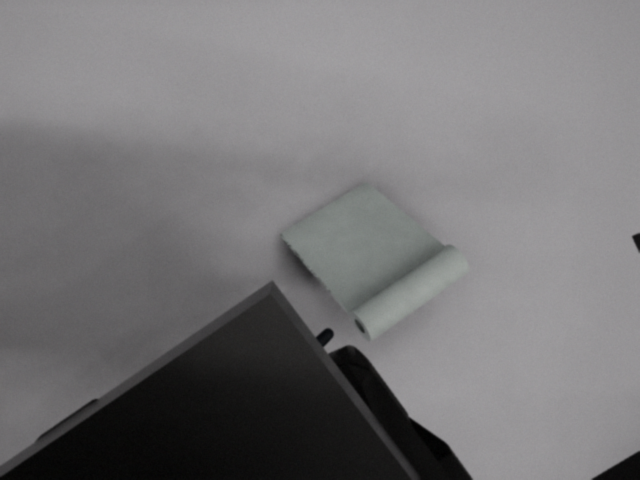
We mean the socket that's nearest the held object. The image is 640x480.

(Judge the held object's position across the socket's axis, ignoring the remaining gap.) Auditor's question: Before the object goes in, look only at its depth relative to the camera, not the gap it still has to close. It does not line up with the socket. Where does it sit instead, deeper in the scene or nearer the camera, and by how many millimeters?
Nearer the camera, 4.7 mm

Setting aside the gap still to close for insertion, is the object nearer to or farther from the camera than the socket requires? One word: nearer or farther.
nearer

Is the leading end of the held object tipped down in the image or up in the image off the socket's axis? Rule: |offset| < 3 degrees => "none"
Up

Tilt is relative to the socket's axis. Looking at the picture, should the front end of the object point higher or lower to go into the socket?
lower

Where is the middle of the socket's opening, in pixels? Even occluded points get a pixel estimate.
(359, 326)

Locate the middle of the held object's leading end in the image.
(332, 330)

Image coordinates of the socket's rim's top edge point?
(354, 319)

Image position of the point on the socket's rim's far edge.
(357, 327)

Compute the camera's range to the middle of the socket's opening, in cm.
19.6 cm

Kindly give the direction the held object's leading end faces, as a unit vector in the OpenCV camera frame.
[0.72, -0.64, 0.27]

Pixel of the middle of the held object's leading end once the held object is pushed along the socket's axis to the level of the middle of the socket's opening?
(355, 314)
